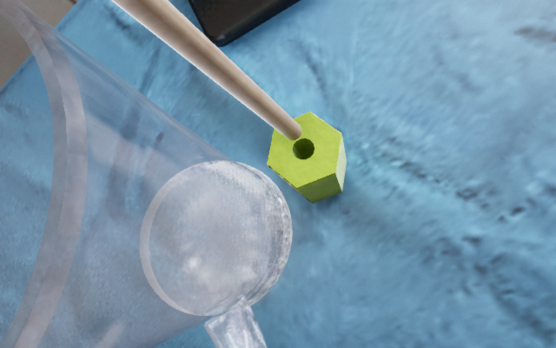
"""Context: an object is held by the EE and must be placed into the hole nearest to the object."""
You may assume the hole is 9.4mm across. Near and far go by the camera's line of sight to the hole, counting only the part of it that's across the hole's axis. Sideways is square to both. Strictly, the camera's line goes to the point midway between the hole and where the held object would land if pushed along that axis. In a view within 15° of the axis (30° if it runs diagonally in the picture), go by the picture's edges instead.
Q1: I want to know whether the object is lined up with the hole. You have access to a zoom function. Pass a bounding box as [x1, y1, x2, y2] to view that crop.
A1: [240, 70, 340, 170]
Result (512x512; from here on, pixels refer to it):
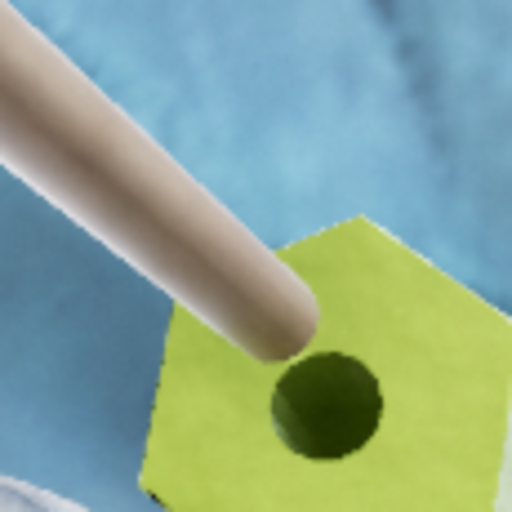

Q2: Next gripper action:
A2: Tilt the object's upper end 8.9 deg to the right and 4.9 deg nearer to the camera, pivoting on its leading end. Shift the object 4.2 mm nearer to the camera. Then slide it straight in.

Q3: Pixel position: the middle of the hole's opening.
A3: [326, 406]

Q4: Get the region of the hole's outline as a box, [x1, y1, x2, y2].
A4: [270, 352, 382, 461]

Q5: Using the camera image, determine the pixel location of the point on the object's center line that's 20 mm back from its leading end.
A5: [171, 229]

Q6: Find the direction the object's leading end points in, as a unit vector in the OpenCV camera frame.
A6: [0.40, 0.20, 0.89]

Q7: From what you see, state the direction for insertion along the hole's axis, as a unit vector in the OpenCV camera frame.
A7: [0.23, 0.21, 0.95]

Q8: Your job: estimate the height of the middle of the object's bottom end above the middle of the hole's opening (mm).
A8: 10.4

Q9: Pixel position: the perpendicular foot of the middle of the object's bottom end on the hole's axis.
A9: [303, 367]

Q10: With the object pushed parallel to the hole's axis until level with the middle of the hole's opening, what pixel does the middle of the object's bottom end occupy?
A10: [303, 363]
